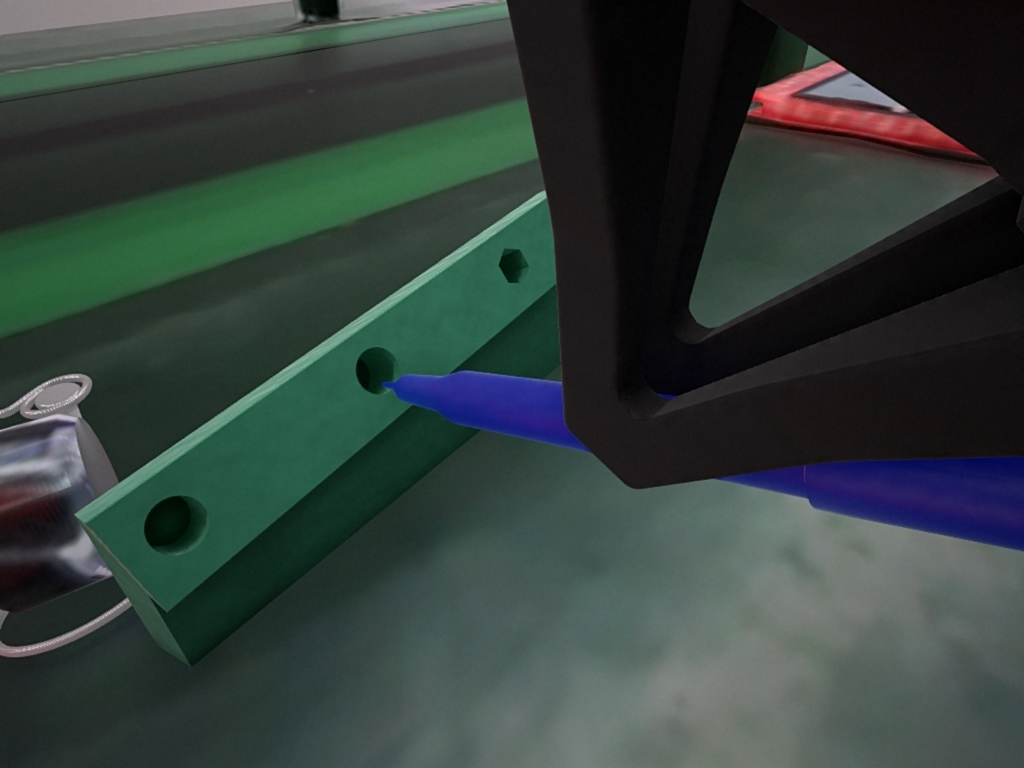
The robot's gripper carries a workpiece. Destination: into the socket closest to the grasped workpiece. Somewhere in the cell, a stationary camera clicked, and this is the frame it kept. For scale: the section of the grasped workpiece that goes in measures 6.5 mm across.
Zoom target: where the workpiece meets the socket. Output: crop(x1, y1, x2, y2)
crop(310, 270, 480, 440)
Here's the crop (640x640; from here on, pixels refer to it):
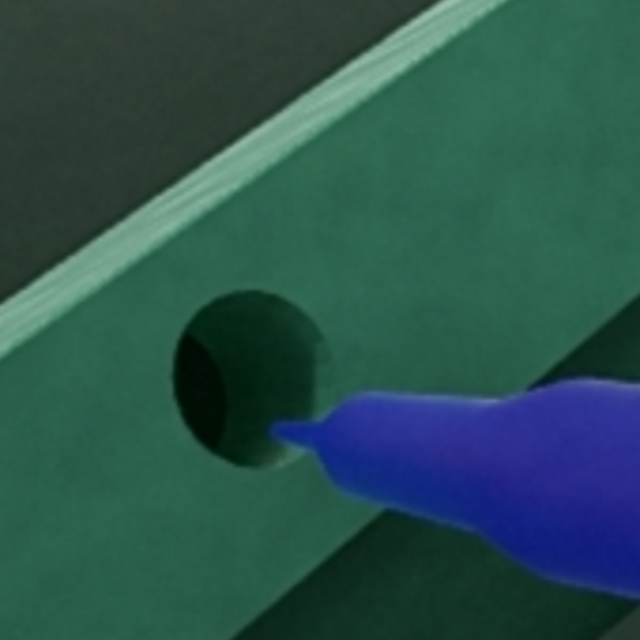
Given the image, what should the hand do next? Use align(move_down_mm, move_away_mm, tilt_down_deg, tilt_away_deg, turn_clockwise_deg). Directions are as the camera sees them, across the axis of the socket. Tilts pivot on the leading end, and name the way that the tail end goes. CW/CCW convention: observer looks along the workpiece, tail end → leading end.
align(-3.2, 1.3, -11, -5, 0)
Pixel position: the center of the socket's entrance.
[256, 379]
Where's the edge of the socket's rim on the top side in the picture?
[236, 290]
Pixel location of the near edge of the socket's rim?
[173, 395]
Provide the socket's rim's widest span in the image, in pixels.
182 px
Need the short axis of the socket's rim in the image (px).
163 px
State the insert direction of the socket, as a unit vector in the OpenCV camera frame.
[-0.62, 0.09, 0.78]
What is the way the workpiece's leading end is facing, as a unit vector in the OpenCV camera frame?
[-0.71, -0.09, 0.70]
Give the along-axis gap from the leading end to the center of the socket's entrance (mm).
3.6 mm
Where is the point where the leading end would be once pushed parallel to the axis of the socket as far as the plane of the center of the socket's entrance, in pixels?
[248, 435]
